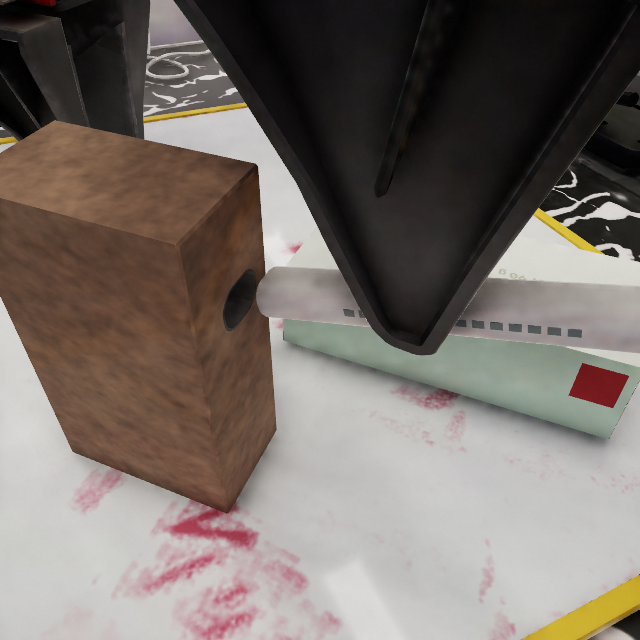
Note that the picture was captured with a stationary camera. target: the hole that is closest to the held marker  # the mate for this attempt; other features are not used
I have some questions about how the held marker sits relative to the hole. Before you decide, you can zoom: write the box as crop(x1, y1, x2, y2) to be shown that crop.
crop(160, 170, 360, 370)
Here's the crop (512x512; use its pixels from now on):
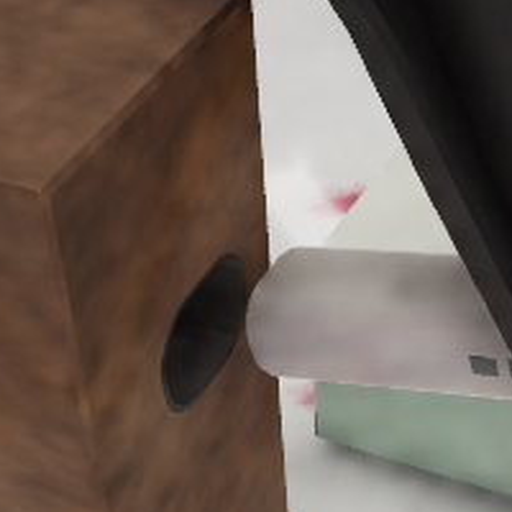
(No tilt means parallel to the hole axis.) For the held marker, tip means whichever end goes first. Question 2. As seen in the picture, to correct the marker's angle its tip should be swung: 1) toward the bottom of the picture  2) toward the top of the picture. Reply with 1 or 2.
2
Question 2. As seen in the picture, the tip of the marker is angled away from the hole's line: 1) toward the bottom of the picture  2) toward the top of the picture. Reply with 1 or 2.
1
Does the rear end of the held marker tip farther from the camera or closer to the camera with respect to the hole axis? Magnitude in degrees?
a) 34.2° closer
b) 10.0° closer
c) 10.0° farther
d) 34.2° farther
b
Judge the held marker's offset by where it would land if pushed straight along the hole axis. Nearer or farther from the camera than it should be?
farther
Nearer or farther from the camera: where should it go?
nearer
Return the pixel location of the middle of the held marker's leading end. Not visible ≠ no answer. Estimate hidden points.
(276, 309)
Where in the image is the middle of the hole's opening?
(205, 332)
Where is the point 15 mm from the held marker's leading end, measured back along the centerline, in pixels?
(420, 320)
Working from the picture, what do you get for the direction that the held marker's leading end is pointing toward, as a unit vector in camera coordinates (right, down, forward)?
[-0.90, -0.09, 0.43]
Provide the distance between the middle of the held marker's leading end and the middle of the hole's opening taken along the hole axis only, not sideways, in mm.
2.5 mm
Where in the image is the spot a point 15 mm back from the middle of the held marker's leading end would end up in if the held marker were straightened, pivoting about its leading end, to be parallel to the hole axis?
(424, 351)
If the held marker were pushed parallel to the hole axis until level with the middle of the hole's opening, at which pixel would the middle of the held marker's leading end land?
(253, 303)
